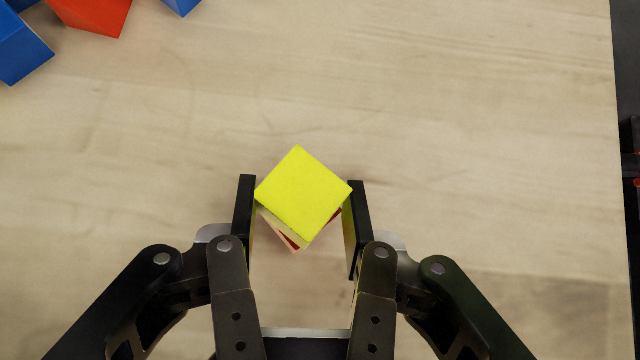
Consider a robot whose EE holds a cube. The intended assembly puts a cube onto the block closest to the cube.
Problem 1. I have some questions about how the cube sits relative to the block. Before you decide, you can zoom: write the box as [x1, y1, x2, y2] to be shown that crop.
[180, 130, 360, 310]
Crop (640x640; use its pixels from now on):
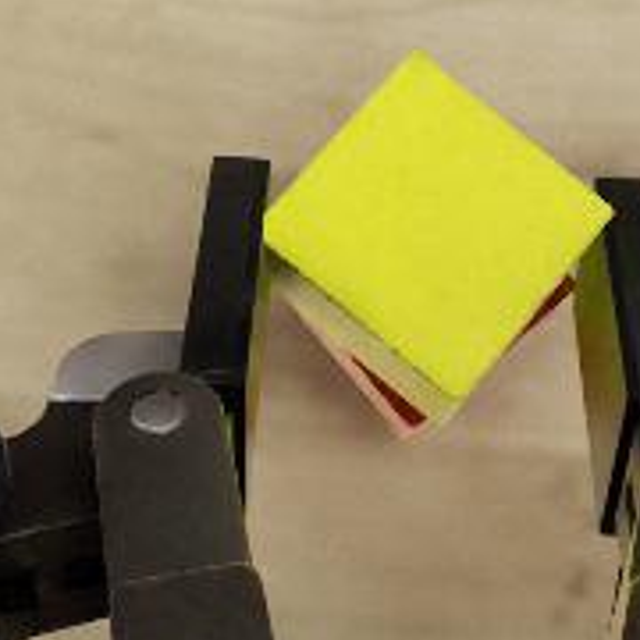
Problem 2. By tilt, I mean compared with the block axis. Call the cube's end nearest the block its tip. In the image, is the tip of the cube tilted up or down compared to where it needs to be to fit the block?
down
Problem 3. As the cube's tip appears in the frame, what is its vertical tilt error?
Tip tilted down
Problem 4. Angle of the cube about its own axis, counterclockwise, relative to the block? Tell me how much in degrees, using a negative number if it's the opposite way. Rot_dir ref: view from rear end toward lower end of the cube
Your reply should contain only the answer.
9.8
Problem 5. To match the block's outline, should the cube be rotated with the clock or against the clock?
with
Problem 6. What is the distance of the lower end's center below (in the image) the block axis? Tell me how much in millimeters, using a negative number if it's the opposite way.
0
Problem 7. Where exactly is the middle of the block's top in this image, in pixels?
(423, 270)
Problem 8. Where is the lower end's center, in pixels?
(421, 270)
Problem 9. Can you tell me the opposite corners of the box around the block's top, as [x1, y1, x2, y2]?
[263, 115, 582, 432]
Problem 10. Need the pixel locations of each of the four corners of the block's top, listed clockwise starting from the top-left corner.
(263, 254), (435, 115), (582, 285), (412, 432)
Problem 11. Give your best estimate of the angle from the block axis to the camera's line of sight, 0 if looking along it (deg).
9.3
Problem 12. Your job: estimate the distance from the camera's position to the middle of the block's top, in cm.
19.7 cm
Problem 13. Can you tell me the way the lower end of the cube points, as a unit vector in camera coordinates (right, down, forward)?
[-0.10, 0.26, 0.96]
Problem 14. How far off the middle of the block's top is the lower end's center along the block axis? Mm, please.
Hard to tell when looking along the axis: about 0 to 8 mm. A look from the side would settle it.
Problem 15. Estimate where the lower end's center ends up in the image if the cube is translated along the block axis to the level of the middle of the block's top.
(421, 271)
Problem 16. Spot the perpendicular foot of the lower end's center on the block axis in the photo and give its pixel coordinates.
(424, 268)
